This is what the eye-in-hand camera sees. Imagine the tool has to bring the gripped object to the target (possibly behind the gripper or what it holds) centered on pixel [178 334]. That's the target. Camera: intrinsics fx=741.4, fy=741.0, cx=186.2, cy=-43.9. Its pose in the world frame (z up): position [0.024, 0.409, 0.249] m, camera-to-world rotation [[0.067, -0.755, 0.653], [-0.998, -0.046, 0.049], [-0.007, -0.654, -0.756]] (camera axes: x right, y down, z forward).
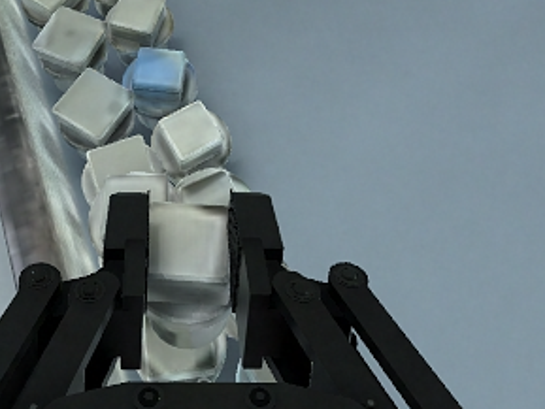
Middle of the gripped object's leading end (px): [188, 310]
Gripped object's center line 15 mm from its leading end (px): [187, 274]
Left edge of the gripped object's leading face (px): [147, 311]
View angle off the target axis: 14 degrees
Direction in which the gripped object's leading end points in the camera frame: [0.01, 0.83, 0.56]
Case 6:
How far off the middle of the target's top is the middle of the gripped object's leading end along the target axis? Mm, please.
Hard to tell when looking along the axis: roughly 16 to 40 mm. A side view would help.
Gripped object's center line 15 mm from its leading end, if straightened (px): [188, 291]
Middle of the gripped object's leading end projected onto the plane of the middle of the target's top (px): [189, 341]
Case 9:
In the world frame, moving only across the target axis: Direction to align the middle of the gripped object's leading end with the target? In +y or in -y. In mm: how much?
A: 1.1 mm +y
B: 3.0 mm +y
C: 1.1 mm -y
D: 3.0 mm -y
B
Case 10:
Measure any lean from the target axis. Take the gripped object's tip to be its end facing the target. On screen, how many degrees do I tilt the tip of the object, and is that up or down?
15°, up
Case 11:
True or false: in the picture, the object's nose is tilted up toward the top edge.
False
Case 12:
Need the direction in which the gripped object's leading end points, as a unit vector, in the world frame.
[-0.26, -0.02, -0.97]
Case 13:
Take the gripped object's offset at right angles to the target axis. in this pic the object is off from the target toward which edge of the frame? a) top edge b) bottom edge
b
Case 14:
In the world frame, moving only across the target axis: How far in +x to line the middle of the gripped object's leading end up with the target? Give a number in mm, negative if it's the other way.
1.7
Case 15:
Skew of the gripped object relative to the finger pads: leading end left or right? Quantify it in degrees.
3 degrees right
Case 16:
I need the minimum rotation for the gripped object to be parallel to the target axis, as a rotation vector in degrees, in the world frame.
[1, -15, 0]
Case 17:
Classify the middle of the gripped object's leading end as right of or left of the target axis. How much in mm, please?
2.9 mm right
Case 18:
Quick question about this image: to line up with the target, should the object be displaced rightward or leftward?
It should be displaced leftward.
